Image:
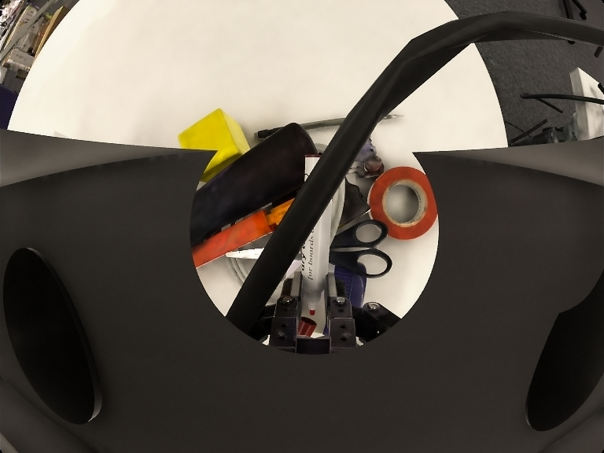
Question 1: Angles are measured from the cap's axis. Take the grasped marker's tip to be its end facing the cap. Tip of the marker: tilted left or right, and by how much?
Right by 18°
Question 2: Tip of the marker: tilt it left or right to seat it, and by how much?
Left by 18°
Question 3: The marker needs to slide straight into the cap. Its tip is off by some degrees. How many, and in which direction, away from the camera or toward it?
18 degrees, away from the camera.
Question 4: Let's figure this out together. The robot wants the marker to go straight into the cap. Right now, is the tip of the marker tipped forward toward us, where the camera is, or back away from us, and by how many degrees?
Back away from us, 18 degrees.
